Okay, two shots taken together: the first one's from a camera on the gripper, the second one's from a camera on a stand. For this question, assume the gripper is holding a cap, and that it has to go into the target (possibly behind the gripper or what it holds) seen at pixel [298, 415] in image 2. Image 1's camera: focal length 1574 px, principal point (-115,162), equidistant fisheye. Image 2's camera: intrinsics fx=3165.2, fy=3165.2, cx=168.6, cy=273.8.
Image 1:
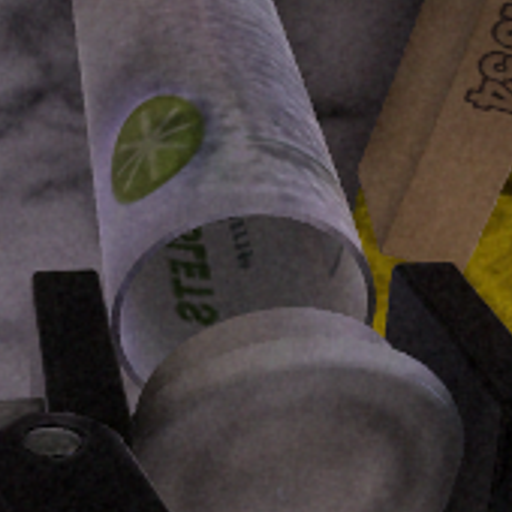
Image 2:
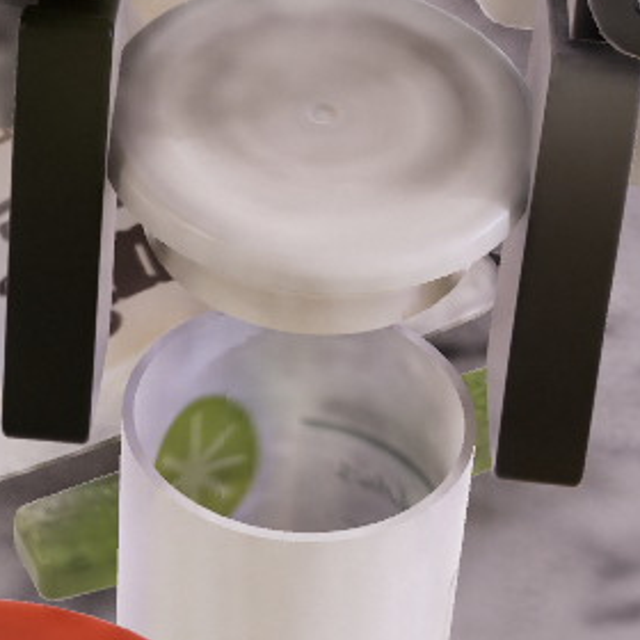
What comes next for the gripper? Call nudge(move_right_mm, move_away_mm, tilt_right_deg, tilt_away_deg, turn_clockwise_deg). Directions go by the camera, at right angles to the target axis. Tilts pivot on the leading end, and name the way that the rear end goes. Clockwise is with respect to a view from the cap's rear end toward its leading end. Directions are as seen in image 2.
nudge(0.3, -3.4, -2, 4, 0)
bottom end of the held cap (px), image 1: (270,410)
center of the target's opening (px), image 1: (244,318)
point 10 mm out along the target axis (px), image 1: (257,377)
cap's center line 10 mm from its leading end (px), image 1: (287,485)
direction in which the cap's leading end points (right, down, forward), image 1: [0.01, -0.59, 0.81]
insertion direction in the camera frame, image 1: [0.05, -0.54, 0.84]
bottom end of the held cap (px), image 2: (310,213)
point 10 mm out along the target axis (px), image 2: (305,326)
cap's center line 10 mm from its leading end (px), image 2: (320,121)
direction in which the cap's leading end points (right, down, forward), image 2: [-0.05, 0.71, 0.70]
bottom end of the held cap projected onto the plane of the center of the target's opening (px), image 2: (297,387)
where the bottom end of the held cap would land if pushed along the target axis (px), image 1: (245,293)
